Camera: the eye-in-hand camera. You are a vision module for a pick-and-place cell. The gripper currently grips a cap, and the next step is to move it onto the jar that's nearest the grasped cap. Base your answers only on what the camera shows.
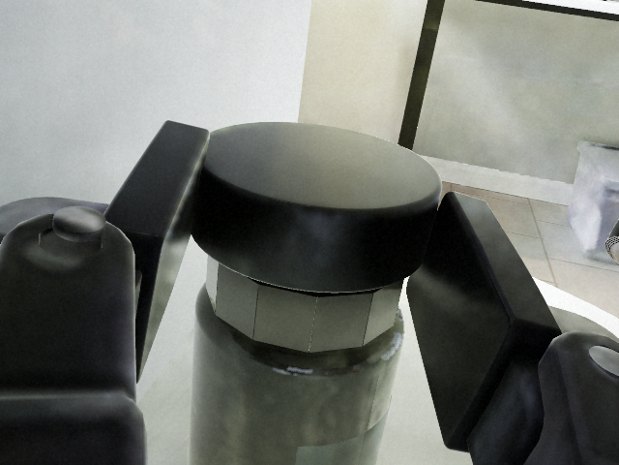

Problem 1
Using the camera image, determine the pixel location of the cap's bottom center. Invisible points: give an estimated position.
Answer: (307, 230)
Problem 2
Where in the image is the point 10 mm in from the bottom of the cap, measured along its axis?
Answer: (314, 180)
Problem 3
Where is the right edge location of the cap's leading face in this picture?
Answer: (425, 246)
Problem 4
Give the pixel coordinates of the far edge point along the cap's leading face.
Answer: (314, 186)
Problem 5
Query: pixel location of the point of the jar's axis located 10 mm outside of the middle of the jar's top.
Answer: (316, 195)
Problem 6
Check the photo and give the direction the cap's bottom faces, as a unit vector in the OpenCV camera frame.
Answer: [-0.12, 0.89, 0.44]
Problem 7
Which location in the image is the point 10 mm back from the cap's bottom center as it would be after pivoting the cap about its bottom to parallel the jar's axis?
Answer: (314, 180)
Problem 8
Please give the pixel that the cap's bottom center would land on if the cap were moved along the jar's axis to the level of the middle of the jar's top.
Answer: (305, 247)
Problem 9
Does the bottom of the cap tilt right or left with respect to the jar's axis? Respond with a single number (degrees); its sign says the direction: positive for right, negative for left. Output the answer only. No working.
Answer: 1
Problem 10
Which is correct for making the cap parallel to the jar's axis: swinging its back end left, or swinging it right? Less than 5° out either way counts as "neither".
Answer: neither
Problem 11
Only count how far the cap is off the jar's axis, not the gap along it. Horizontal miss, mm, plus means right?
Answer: -0.7 mm
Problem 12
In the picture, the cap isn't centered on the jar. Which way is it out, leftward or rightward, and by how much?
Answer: Leftward, 0.7 mm
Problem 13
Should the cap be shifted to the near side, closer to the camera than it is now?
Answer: No
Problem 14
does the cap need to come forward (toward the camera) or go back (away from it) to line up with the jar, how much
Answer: back, 2.1 mm
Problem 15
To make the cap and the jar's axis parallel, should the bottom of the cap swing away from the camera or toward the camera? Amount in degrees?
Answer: 1° toward
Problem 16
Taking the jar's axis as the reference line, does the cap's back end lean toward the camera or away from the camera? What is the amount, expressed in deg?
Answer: 1° toward
